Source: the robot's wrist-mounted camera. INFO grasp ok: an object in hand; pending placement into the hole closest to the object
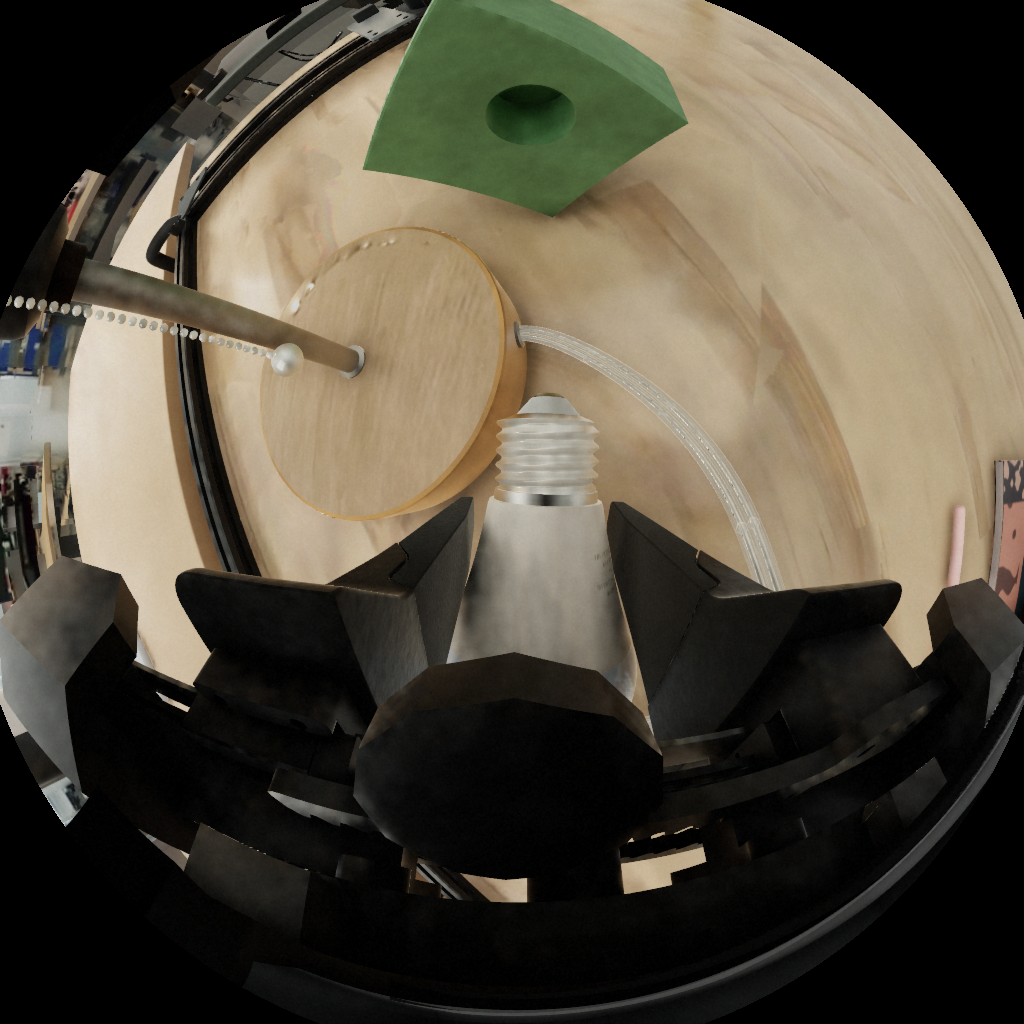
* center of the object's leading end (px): [549, 393]
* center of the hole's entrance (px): [530, 116]
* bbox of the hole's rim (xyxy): [485, 84, 576, 145]
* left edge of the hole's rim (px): [485, 119]
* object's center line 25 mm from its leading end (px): [546, 489]
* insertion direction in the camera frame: [0.00, -0.99, -0.11]
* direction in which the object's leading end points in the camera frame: [0.03, -0.99, -0.16]
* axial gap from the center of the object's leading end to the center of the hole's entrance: 108 mm
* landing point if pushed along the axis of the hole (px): [540, 121]
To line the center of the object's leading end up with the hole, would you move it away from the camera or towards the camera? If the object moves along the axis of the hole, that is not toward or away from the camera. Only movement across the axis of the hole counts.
towards
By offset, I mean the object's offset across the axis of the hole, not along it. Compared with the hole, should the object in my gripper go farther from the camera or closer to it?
It should go closer to the camera.
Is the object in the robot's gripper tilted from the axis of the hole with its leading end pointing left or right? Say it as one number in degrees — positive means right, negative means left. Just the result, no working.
1
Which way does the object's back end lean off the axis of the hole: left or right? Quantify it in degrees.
1° left
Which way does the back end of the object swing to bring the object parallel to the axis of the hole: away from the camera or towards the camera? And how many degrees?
3° towards
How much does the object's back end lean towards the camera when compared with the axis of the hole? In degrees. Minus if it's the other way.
-3
